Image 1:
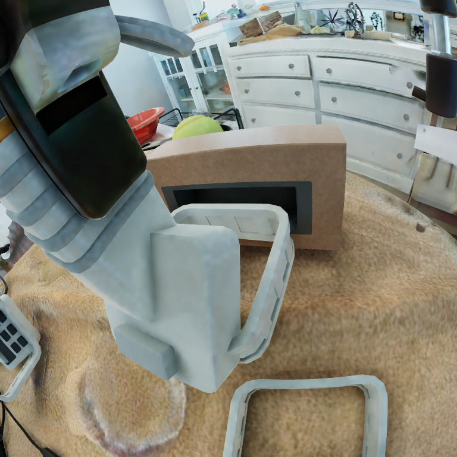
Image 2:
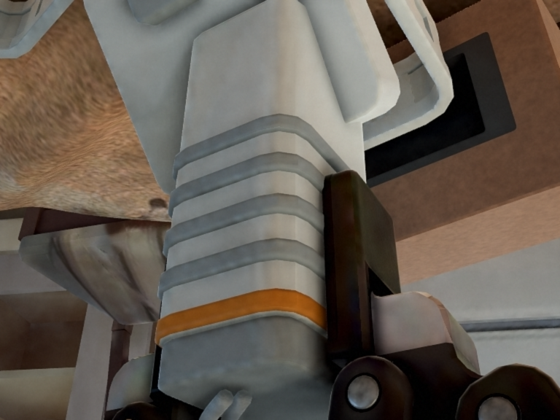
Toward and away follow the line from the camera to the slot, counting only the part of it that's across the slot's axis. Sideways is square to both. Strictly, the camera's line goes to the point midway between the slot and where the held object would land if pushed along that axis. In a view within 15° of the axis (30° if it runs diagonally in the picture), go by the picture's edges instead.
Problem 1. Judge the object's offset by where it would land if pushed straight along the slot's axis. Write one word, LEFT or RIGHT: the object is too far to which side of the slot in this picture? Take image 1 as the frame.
RIGHT
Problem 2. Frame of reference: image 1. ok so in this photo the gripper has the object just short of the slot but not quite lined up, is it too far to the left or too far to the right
too far to the right
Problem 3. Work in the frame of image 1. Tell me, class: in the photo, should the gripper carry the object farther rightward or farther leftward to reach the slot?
It should carry it farther leftward.
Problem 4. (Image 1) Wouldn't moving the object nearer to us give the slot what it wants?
Yes
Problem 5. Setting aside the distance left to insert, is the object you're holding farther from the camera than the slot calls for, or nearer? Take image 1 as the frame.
Farther
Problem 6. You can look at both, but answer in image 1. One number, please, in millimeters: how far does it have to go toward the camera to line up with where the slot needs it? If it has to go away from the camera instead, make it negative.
+2.3 mm
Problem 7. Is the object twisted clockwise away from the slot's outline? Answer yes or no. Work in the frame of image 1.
No
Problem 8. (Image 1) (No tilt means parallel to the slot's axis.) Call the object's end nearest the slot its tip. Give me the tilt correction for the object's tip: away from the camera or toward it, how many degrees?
Away from the camera, 12°
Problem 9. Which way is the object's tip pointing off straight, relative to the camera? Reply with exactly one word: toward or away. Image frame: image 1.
toward
